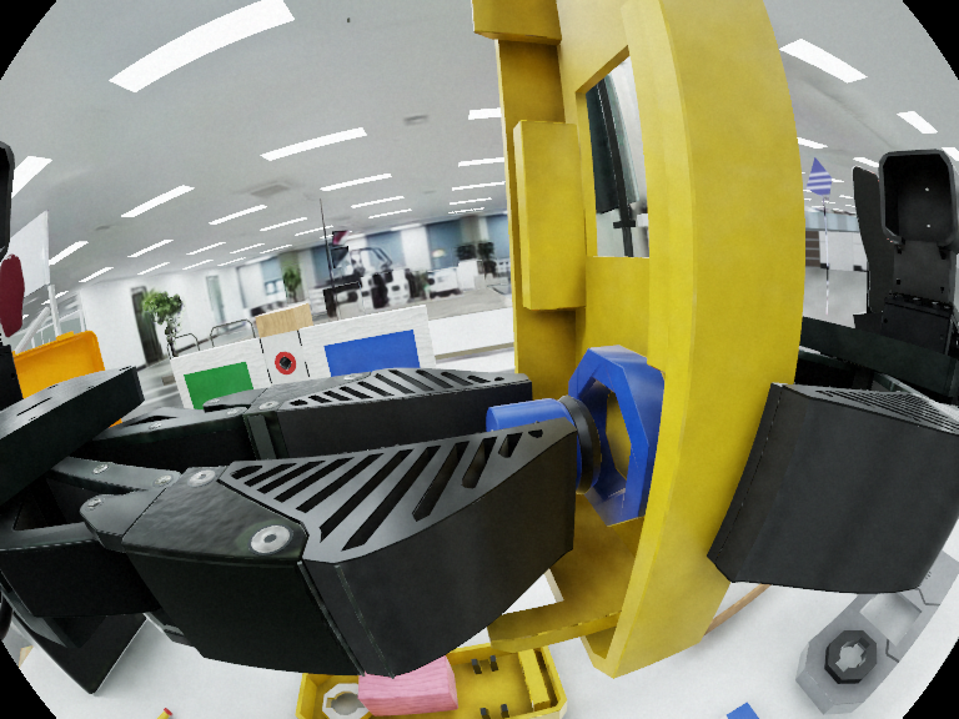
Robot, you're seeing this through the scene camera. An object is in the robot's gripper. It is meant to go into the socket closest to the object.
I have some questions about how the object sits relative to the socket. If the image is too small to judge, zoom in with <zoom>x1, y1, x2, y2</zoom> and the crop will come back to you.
<zoom>440, 300, 680, 540</zoom>
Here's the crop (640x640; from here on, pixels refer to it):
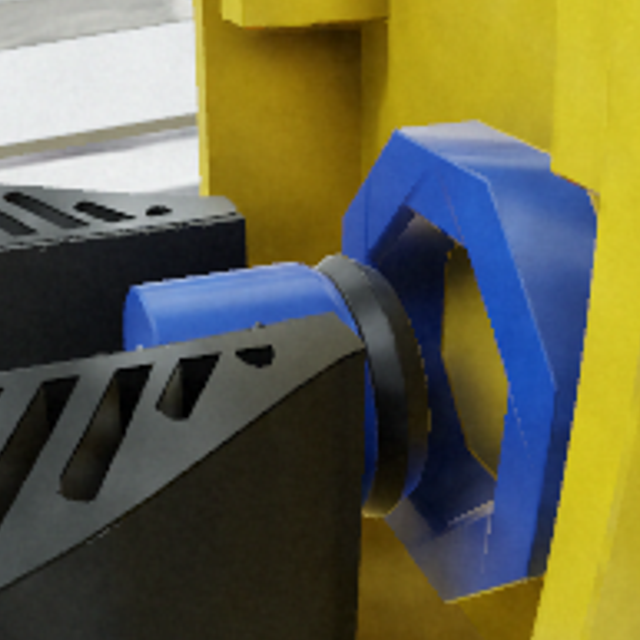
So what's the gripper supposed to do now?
Shift the object 5 mm toward the viewer. Then guide it straight in.
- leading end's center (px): [380, 381]
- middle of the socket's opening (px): [423, 373]
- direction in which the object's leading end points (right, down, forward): [0.98, -0.12, 0.13]
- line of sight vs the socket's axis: 65.3 deg
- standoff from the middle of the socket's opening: 2 mm
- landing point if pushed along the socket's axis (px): [401, 377]
